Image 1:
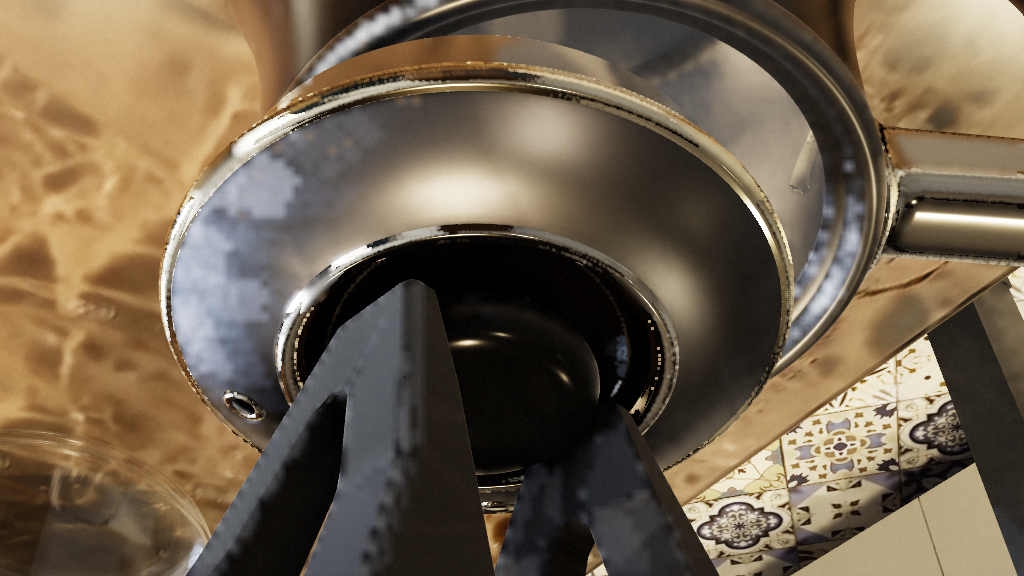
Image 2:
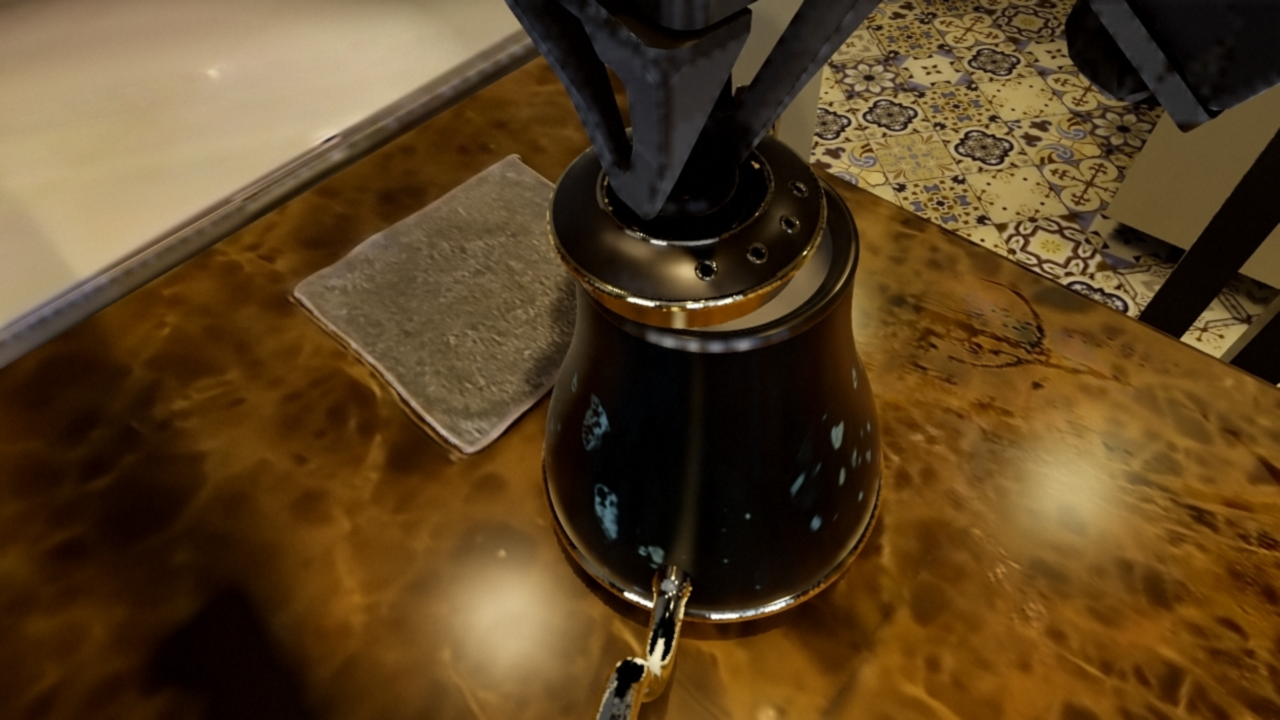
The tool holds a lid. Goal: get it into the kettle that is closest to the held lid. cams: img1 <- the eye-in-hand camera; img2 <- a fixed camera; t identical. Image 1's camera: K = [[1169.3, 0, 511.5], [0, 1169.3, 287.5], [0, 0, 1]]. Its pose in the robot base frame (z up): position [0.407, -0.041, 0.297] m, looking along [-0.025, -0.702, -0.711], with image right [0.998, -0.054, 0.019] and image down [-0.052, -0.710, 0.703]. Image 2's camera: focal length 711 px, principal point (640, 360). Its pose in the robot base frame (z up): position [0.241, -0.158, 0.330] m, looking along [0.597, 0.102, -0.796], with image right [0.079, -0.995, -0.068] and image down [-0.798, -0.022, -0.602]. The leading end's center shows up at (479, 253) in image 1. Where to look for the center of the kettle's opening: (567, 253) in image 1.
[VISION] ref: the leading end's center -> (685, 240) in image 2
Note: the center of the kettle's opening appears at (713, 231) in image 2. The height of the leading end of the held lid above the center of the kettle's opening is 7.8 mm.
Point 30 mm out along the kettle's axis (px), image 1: (580, 414)
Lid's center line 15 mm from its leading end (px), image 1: (478, 334)
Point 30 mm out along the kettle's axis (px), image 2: (714, 153)
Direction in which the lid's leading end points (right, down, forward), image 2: [0.07, 0.60, 0.80]
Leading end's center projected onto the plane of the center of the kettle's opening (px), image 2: (685, 258)
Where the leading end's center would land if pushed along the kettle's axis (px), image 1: (479, 215)
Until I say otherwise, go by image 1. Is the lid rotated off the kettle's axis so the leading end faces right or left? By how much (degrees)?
0°
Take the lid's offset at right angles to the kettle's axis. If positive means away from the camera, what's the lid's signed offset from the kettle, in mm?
-8 mm
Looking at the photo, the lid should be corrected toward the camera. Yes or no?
No
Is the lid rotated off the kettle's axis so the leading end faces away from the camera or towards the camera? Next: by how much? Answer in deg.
0°
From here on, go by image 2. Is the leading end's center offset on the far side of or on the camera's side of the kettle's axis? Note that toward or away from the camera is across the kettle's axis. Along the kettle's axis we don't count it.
Camera's side
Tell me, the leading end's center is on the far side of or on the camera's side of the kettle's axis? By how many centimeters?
Camera's side, 1.2 cm
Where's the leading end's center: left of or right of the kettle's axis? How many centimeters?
Left, 0.9 cm
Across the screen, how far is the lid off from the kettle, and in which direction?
9 mm to the left
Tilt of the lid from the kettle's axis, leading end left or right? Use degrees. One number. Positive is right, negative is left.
0
